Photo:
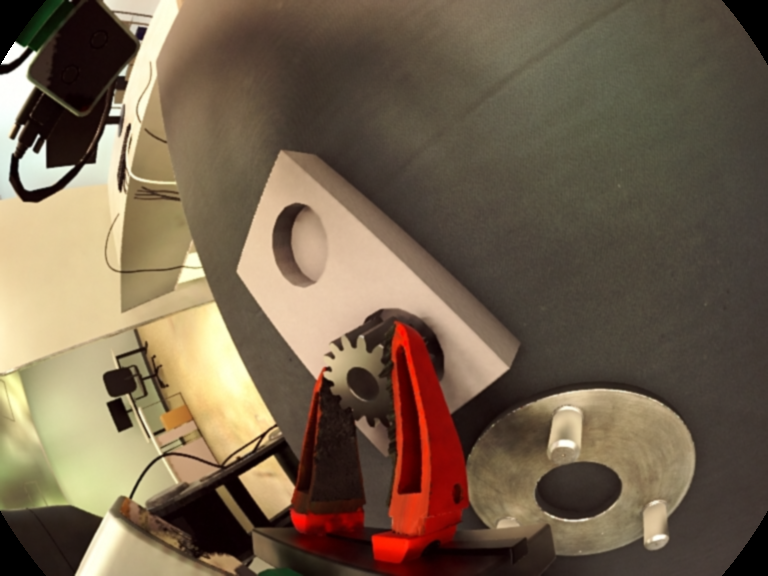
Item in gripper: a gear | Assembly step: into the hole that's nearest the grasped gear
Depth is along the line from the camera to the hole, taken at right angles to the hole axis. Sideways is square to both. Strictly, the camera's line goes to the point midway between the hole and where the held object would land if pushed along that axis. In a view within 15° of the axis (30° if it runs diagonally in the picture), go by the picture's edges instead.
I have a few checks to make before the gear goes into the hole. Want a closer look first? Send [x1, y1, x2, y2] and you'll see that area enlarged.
[310, 270, 500, 460]
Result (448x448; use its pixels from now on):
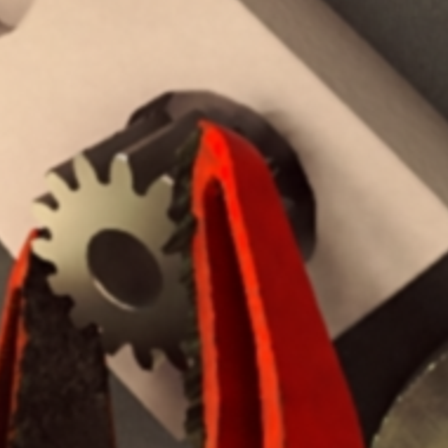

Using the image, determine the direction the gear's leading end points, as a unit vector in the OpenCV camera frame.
[0.52, -0.22, 0.83]

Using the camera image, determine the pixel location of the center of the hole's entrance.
x=206, y=204

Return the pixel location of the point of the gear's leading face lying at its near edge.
x=272, y=155

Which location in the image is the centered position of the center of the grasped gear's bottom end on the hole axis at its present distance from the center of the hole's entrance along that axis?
x=204, y=205

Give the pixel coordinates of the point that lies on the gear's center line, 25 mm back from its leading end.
x=123, y=270

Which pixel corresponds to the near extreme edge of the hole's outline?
x=288, y=142

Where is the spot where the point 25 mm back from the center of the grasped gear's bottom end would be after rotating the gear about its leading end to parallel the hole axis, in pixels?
x=120, y=267

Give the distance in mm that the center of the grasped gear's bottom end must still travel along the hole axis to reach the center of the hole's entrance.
0.9 mm

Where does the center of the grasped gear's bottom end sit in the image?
x=197, y=211

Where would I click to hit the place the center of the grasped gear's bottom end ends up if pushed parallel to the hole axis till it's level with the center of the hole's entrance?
x=200, y=209

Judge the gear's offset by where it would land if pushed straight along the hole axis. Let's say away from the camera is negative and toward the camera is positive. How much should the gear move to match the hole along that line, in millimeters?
+2.2 mm

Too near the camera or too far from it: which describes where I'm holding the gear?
Too far from it.
